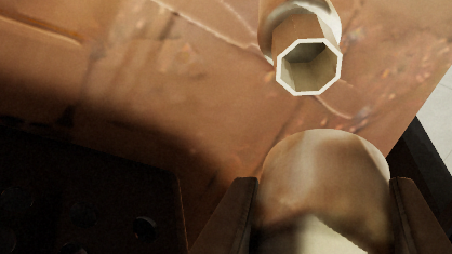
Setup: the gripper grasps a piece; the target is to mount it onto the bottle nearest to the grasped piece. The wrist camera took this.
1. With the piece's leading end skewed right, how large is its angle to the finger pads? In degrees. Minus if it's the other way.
3
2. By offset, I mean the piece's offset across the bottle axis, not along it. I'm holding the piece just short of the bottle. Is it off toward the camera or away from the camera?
It's off toward the camera.
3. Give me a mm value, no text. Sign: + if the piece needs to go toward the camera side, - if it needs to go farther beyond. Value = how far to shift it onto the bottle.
-4
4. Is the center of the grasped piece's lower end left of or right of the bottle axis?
left
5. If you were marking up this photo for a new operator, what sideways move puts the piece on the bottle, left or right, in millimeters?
Right, 3 mm
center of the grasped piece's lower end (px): (325, 172)
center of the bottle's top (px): (309, 67)
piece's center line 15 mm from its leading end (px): (322, 242)
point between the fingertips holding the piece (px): (322, 196)
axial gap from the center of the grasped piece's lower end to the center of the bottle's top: 44 mm
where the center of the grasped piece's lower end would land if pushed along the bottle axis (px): (297, 59)
